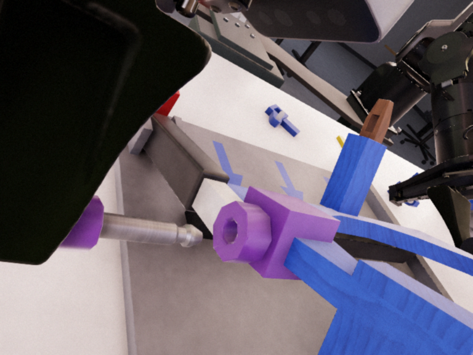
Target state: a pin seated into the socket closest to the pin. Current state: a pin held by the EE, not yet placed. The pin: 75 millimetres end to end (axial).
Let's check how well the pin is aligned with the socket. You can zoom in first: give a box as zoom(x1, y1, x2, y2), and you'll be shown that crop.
zoom(110, 160, 270, 320)
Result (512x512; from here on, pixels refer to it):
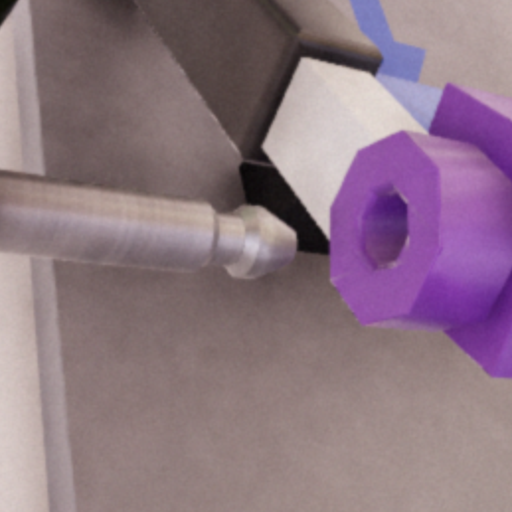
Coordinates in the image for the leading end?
(289, 246)
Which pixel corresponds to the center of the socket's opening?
(382, 226)
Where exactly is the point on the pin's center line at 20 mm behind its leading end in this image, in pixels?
(124, 226)
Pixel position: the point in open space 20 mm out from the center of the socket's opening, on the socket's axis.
(234, 209)
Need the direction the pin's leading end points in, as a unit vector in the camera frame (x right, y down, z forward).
[0.79, 0.20, 0.58]
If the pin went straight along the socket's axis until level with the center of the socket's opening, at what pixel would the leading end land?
(373, 254)
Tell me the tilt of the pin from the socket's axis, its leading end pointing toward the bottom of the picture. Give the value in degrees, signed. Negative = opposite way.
1
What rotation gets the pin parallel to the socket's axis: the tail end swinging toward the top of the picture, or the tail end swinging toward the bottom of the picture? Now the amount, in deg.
Down, 1°
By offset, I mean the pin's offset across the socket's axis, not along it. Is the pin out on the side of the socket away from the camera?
Yes
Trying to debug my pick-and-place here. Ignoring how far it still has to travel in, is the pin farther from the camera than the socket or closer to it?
Farther
